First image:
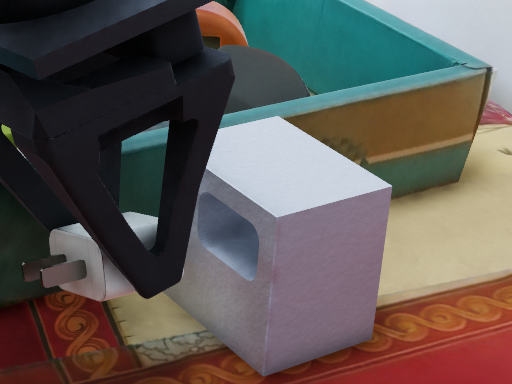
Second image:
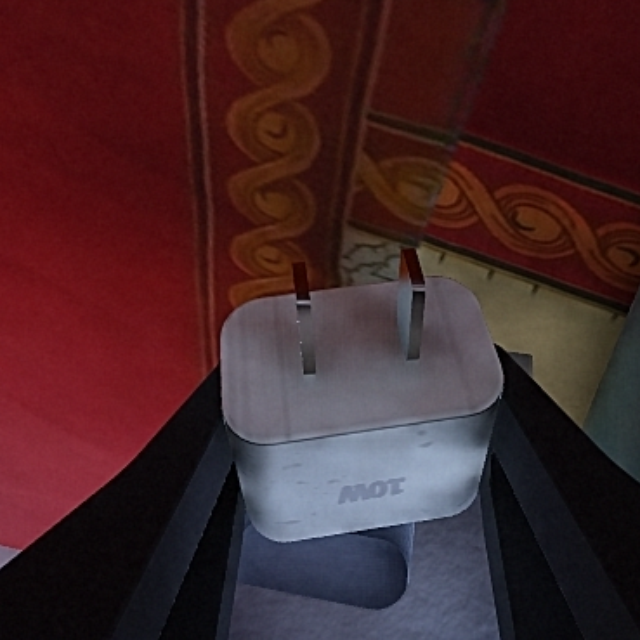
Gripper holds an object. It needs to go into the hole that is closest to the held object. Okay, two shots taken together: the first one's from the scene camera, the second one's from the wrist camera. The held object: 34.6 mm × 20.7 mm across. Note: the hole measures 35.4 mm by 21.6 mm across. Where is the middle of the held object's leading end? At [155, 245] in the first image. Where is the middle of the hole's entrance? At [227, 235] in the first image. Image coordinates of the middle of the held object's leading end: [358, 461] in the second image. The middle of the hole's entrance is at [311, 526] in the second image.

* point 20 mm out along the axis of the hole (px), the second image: [306, 472]

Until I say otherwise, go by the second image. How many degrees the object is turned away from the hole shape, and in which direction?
18° counterclockwise

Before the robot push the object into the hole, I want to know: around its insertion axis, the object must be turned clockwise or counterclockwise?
Clockwise
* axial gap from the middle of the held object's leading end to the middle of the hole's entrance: 23.4 mm
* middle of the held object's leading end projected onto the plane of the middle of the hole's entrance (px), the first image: [213, 229]
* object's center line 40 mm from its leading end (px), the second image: [357, 304]

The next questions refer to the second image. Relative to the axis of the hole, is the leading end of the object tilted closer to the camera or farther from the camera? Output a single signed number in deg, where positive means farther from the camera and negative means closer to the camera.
+1
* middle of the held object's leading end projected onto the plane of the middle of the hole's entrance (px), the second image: [357, 525]

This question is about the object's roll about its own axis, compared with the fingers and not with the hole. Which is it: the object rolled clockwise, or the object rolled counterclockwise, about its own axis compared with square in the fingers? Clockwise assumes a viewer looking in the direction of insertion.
counterclockwise
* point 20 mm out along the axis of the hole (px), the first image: [177, 249]
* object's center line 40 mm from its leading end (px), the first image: [49, 271]

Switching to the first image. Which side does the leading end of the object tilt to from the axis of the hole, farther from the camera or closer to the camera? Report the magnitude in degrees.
farther, 1°
